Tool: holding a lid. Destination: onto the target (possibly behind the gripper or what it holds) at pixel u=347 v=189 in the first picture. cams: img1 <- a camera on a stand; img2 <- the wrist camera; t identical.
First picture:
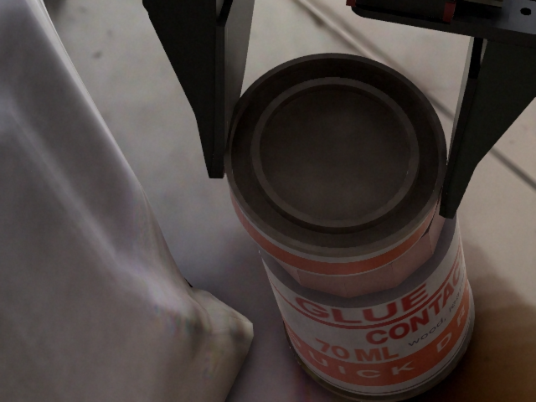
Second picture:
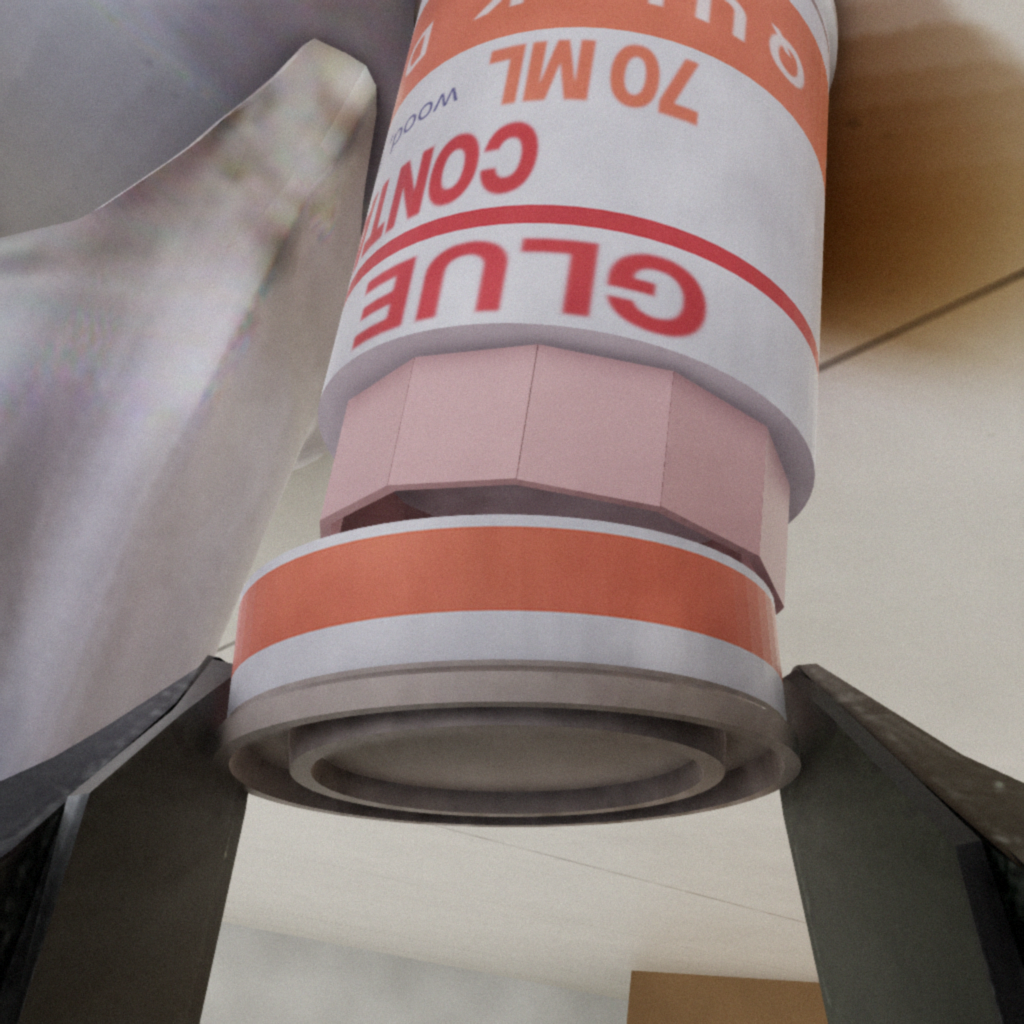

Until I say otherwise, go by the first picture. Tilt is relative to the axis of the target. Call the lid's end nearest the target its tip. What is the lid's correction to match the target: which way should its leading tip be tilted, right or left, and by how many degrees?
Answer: Right, 7.6 degrees
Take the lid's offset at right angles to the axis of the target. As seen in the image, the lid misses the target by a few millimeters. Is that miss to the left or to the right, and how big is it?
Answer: To the left, 3.7 mm
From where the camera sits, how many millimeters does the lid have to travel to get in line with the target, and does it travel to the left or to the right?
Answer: 3.7 mm, to the right
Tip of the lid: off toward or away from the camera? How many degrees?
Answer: Away, 3.4°
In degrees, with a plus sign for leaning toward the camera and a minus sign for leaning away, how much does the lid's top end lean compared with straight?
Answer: +3.4°
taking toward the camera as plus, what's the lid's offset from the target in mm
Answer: -1.6 mm
